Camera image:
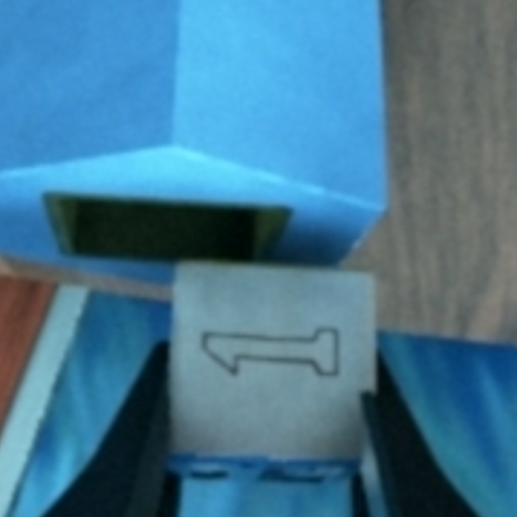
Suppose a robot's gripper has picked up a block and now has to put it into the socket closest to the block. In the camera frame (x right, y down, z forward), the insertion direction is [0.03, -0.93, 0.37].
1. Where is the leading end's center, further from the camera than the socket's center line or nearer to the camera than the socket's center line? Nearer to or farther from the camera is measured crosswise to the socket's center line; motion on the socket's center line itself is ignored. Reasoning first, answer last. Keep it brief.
Leading end at [267, 291], socket at [165, 234]
Gap along the axis ≈ 5.8 mm
Pushed straight in, it lands at [268, 257]
Its miss has a component of 19.1 px further from the camera
Scale that way ≈ 1.68 px/mm
Offset = 19.1 / 1.68 = 11.4 mm
=> further
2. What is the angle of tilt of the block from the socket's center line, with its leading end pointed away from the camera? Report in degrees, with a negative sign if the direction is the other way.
4
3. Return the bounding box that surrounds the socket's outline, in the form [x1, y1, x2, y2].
[56, 196, 278, 265]
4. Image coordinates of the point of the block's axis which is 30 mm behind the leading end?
[262, 471]
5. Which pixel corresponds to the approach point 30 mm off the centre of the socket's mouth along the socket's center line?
[155, 427]
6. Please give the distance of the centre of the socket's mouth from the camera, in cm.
14.2 cm
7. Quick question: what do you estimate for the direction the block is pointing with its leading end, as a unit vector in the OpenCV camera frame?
[0.04, -0.90, 0.43]
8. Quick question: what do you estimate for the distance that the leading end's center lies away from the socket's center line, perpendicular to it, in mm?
20.3 mm
